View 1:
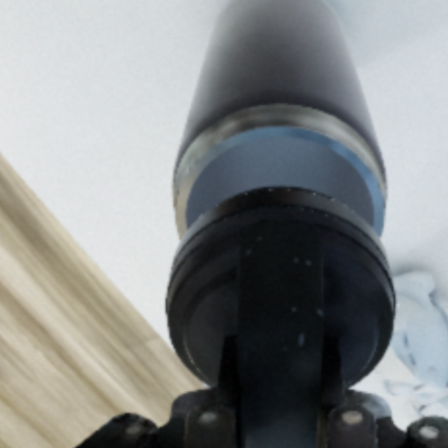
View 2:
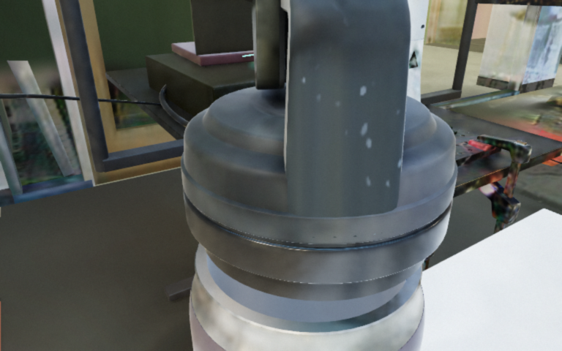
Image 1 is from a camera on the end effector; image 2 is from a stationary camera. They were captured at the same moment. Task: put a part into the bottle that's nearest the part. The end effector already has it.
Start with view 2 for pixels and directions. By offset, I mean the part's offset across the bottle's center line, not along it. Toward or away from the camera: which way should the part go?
Away from the camera

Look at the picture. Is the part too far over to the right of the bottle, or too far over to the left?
right
